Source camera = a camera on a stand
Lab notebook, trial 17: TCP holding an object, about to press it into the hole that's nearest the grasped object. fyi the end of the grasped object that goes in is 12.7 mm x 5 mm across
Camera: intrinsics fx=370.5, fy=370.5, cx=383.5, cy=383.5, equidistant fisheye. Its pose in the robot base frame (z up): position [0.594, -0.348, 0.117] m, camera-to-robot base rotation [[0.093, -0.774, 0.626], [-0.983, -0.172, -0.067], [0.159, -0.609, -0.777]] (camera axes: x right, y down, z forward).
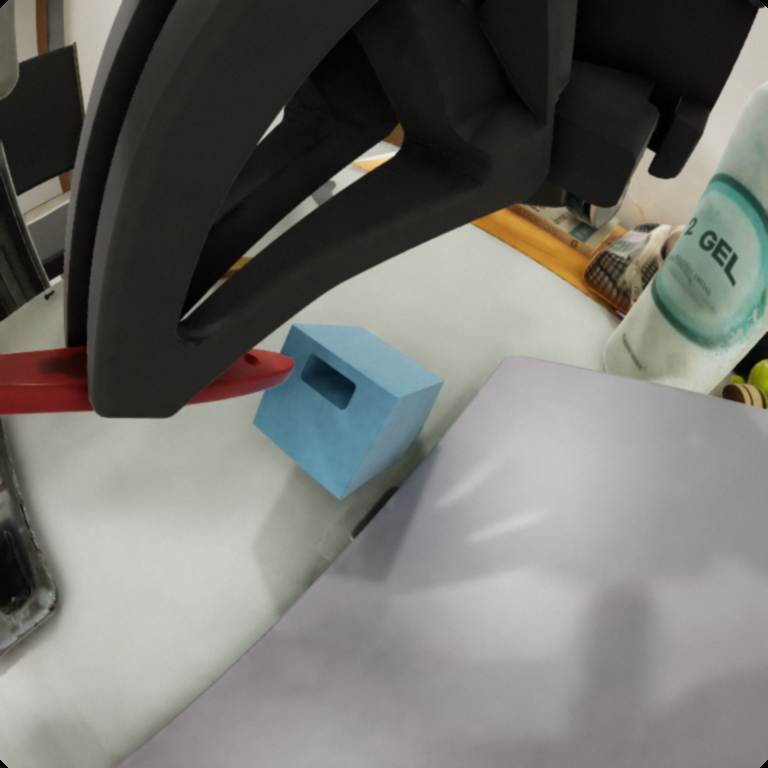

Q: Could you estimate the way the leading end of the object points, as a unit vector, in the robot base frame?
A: [0.66, -0.46, -0.60]
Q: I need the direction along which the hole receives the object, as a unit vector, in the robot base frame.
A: [0.69, -0.46, -0.56]
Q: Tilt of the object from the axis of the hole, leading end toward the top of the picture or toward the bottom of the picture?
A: Down
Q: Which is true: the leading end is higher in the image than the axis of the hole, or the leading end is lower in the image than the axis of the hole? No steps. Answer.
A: Higher
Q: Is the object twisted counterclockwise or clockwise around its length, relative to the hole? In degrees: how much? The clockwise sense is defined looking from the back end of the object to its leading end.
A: 7° clockwise
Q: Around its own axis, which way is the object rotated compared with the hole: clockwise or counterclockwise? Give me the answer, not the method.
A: Clockwise
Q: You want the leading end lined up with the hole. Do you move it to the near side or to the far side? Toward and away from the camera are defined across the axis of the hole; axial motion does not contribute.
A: Near side
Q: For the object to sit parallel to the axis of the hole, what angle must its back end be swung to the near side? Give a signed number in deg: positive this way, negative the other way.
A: -1
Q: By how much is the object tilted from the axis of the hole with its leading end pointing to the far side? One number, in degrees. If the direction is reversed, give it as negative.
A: 1
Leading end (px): [289, 367]
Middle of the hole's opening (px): [327, 381]
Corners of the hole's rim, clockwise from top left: [310, 351], [357, 385], [344, 412], [299, 378]
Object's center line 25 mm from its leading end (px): [208, 371]
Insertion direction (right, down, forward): [0.43, -0.11, 0.90]
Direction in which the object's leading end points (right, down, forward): [0.41, -0.06, 0.91]
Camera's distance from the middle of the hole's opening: 9.1 cm
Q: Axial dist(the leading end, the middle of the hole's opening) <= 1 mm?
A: No
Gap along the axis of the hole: 6 mm
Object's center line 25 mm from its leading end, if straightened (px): [207, 377]
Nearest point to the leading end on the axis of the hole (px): [313, 384]
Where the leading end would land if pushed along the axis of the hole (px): [303, 365]
